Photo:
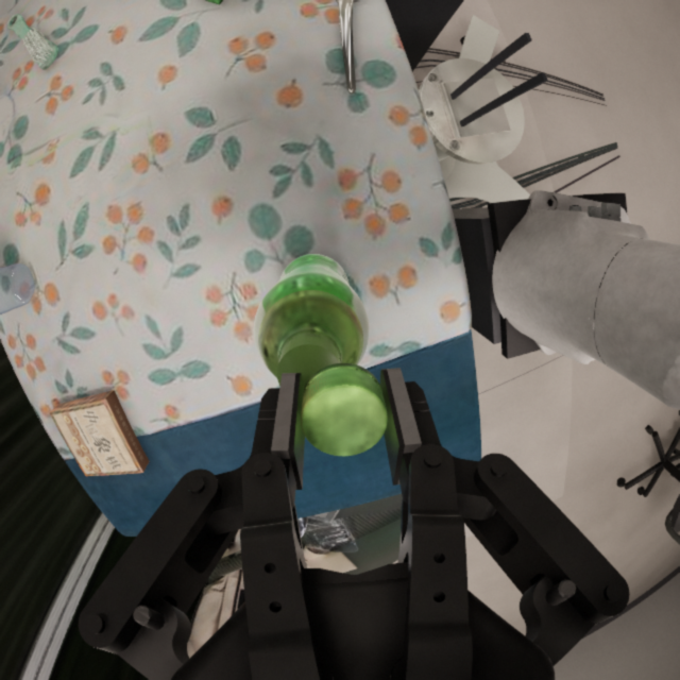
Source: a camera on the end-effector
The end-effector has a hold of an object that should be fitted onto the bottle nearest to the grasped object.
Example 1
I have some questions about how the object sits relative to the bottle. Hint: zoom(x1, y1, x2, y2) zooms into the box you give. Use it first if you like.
zoom(270, 230, 520, 480)
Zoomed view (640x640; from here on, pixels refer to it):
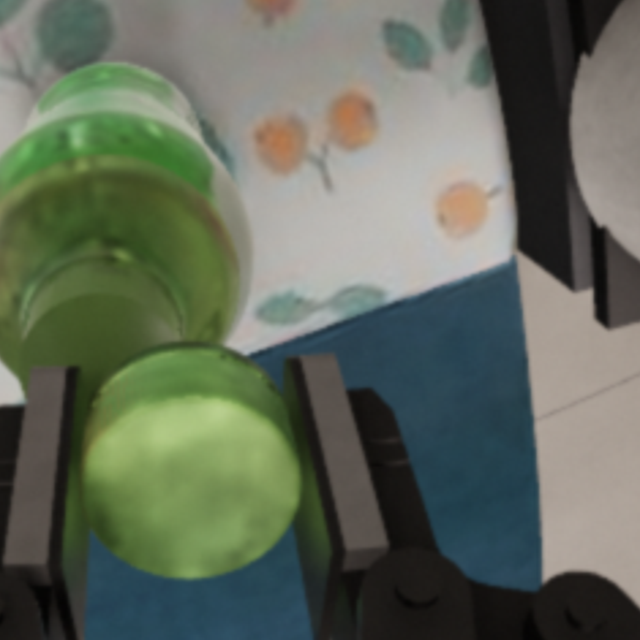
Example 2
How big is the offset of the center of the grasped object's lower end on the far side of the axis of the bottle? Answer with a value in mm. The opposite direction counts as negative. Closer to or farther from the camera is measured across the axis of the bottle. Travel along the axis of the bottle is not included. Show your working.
Leading end at (187, 433), bottle at (100, 371)
Gap along the axis ≈ 7.5 mm
Pushed straight on, it lands at (183, 410)
Its miss has a component of 42.8 px farther from the camera
Scale that way ≈ 5.82 px/mm
Offset = 42.8 / 5.82 = 7.4 mm
Answer: 7.4
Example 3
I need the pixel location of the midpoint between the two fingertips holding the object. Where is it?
(187, 437)
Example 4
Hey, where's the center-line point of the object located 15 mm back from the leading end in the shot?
(190, 487)
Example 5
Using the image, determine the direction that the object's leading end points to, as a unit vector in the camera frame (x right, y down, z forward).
[-0.02, -0.33, 0.94]
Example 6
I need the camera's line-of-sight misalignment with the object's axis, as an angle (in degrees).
29°
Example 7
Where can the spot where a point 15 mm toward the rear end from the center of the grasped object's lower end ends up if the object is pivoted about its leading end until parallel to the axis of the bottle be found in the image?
(194, 487)
